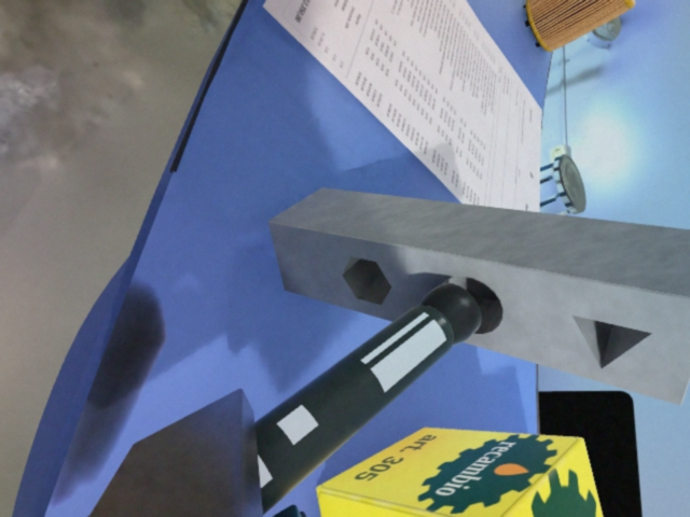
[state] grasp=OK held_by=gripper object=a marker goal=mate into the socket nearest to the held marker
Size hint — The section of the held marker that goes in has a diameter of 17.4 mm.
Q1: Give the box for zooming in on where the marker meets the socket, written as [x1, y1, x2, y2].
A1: [270, 200, 580, 510]
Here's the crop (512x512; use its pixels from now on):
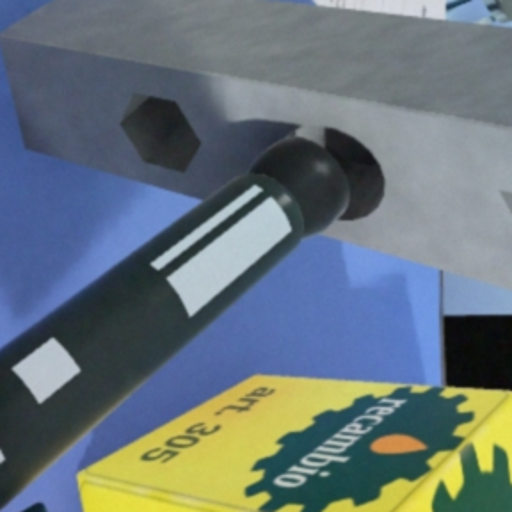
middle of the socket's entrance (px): [328, 174]
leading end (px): [313, 174]
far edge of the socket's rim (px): [305, 207]
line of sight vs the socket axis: 41°
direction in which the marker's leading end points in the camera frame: [0.71, -0.39, 0.58]
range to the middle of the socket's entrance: 14.5 cm
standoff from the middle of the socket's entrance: 3.6 mm
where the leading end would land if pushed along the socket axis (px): [320, 164]
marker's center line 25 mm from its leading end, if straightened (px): [254, 258]

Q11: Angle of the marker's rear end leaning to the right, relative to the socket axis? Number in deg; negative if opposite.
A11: -11

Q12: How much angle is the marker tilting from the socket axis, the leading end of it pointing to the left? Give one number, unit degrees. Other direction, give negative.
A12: -11

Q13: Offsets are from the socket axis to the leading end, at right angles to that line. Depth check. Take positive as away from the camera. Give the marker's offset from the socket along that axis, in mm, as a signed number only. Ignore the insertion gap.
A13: -1.0
